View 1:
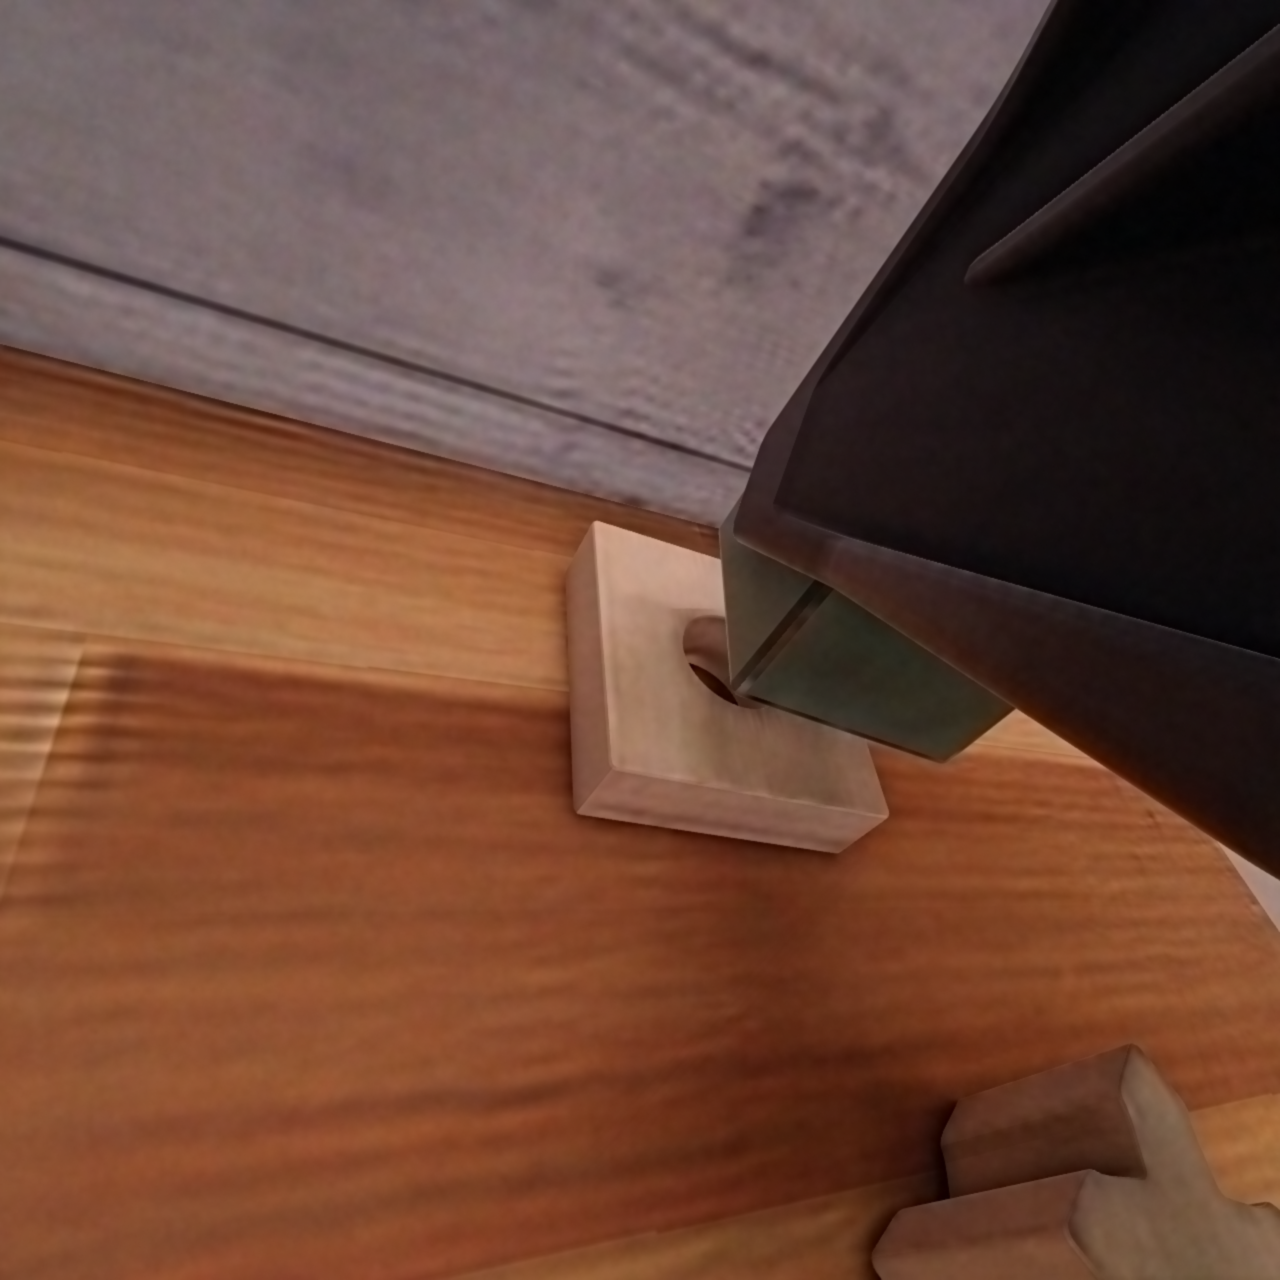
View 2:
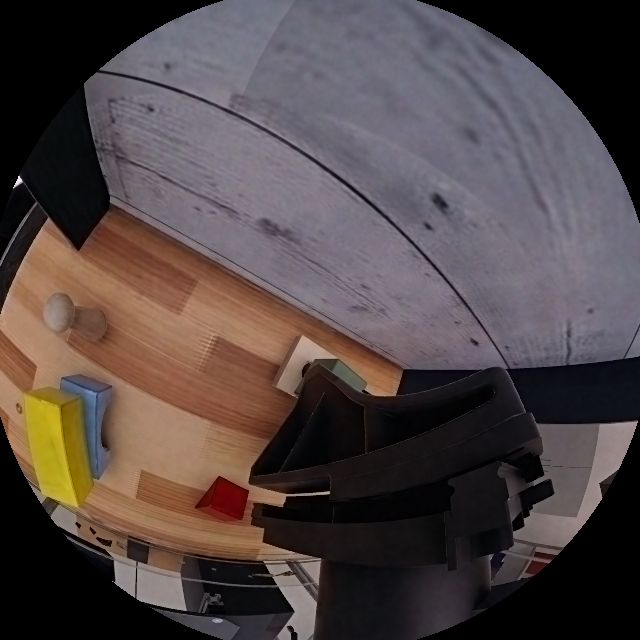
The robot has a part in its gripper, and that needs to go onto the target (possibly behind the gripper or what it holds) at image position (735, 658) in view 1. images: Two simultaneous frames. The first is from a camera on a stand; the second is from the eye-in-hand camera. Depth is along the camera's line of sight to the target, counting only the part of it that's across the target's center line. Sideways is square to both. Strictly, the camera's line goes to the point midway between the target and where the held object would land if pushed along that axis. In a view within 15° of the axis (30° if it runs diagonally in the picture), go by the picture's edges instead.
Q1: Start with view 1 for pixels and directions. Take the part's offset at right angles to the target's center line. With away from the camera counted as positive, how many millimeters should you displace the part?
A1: 5.3 mm
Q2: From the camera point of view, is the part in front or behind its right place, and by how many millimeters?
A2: In front, 5.3 mm
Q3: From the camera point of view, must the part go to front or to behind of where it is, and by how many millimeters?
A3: To behind, 5.3 mm
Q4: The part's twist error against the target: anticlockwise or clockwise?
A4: The twist error is clockwise.
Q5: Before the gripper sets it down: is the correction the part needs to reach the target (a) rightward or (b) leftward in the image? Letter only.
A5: b
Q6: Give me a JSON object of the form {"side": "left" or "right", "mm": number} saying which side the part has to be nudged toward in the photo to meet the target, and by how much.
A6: {"side": "left", "mm": 7.1}
